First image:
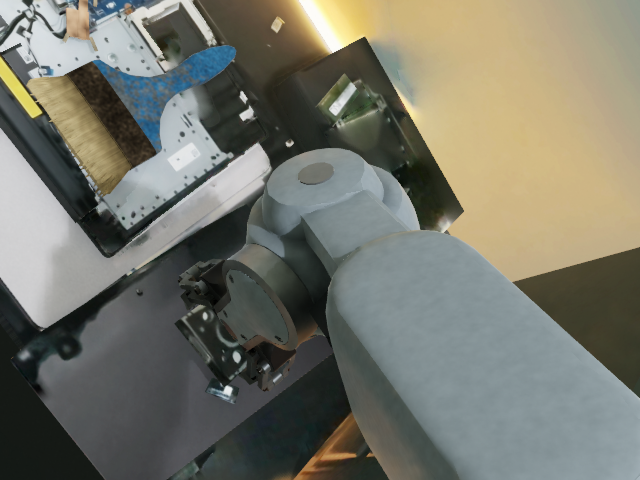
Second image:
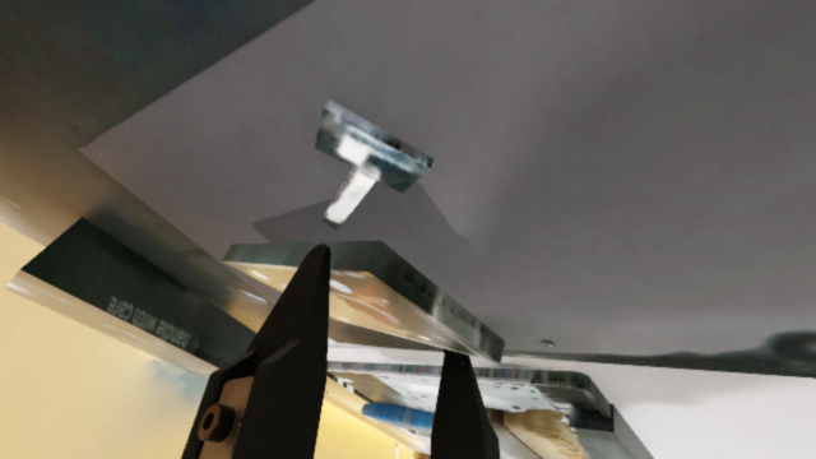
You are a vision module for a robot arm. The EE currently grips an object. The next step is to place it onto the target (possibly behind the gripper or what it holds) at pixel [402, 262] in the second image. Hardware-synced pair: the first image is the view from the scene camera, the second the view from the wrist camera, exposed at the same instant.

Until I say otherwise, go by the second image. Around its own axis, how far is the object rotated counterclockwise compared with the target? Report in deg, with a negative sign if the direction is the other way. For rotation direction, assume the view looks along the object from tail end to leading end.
4
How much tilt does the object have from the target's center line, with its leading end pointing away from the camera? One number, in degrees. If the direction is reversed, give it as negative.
-13
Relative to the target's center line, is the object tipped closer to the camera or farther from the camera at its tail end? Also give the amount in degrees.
farther, 13°
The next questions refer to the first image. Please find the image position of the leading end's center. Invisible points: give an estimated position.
[231, 329]
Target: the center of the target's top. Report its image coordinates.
[210, 330]
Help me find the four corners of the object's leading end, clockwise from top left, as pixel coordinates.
[174, 323], [238, 277], [283, 334], [223, 386]
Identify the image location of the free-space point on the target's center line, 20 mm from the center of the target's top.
[219, 326]
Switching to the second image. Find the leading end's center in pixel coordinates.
[354, 286]
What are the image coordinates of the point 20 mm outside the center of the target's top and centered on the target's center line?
[386, 306]
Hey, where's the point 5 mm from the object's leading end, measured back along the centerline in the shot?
[349, 299]
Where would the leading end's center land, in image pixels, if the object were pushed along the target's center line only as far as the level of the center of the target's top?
[370, 251]
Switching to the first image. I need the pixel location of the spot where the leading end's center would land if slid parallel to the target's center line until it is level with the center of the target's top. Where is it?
[223, 332]
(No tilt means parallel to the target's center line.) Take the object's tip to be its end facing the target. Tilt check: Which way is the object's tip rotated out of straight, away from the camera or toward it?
The tip is rotated 7° toward the camera.
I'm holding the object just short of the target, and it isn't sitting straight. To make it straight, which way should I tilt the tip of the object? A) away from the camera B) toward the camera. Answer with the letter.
A
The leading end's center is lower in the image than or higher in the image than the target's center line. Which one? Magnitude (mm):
lower, 6 mm
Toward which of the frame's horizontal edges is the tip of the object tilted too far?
Toward the bottom edge
